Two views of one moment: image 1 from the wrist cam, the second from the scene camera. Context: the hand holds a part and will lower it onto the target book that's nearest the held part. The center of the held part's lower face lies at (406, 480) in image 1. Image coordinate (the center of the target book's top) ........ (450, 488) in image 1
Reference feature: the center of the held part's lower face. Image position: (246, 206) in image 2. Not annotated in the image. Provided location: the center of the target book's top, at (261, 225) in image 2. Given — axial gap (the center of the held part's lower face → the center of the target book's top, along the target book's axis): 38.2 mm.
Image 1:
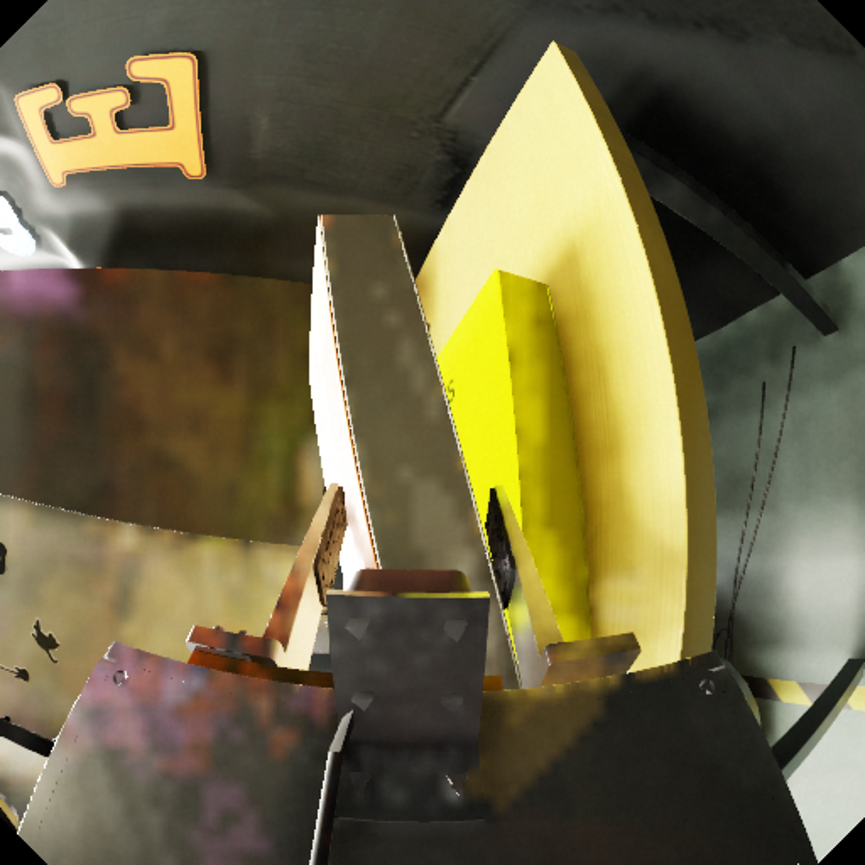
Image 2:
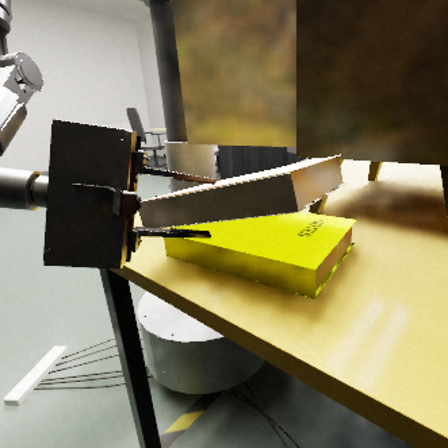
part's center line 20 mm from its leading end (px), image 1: (372, 486)
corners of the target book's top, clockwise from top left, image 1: (495, 267), (521, 701), (414, 648), (417, 387)
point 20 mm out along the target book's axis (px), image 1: (422, 486)
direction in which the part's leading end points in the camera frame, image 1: [0.93, -0.12, 0.34]
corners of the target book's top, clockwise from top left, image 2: (162, 231), (230, 202), (356, 219), (315, 268)
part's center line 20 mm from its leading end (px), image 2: (243, 192)
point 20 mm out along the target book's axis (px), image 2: (260, 213)
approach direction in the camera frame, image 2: [0.04, 0.95, 0.32]
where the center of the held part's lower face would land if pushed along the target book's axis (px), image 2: (247, 231)
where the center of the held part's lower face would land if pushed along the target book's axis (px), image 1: (468, 485)
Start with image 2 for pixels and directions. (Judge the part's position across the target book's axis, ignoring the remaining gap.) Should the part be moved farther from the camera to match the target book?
Yes
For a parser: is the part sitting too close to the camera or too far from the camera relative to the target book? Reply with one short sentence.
It is too close to the camera.
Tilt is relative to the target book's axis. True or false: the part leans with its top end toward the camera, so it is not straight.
False
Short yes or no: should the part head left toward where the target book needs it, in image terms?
No
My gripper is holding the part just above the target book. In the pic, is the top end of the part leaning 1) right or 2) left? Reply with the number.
2
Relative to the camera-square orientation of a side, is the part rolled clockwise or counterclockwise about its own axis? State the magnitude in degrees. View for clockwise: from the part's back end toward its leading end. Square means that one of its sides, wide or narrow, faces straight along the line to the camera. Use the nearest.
36° clockwise
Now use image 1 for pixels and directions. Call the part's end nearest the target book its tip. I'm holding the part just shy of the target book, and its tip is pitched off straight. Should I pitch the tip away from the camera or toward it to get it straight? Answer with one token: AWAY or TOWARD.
TOWARD
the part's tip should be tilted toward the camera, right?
yes
